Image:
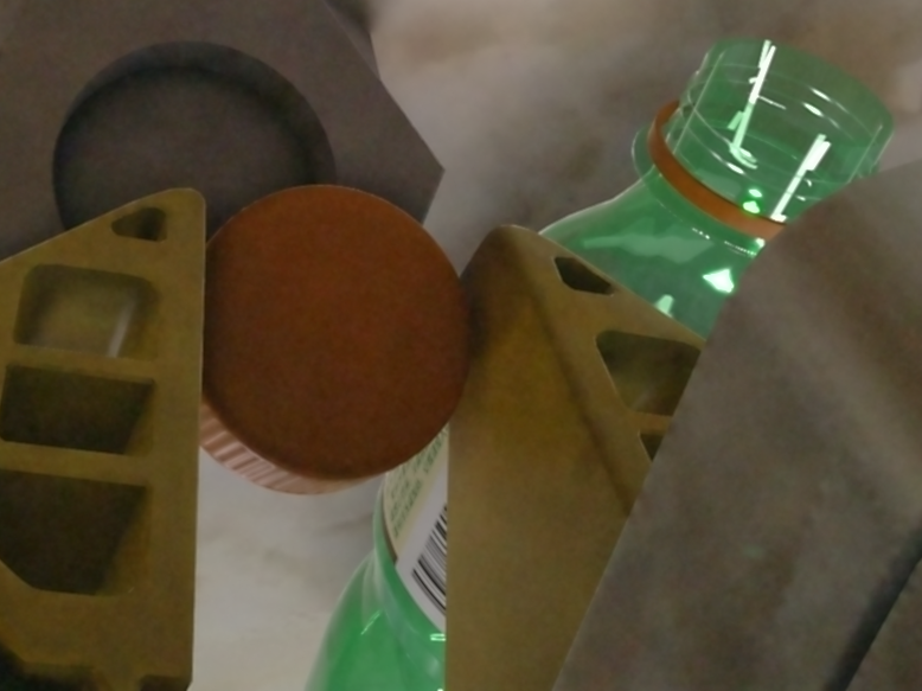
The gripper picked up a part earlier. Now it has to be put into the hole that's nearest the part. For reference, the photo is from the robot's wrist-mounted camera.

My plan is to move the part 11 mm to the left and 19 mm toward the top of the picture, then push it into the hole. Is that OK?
Yes. It's already straight, so go ahead.
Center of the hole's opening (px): (198, 175)
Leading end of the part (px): (302, 348)
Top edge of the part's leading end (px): (301, 211)
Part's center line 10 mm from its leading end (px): (328, 330)
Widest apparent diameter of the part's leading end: 287 px
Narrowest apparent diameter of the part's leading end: 270 px
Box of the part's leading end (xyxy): [162, 212, 436, 495]
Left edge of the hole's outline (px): (52, 164)
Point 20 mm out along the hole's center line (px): (239, 115)
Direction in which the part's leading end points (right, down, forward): [-0.24, 0.33, 0.91]
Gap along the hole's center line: 1 mm
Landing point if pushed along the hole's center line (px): (300, 350)
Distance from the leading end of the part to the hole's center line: 22 mm
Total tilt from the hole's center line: 1 degree
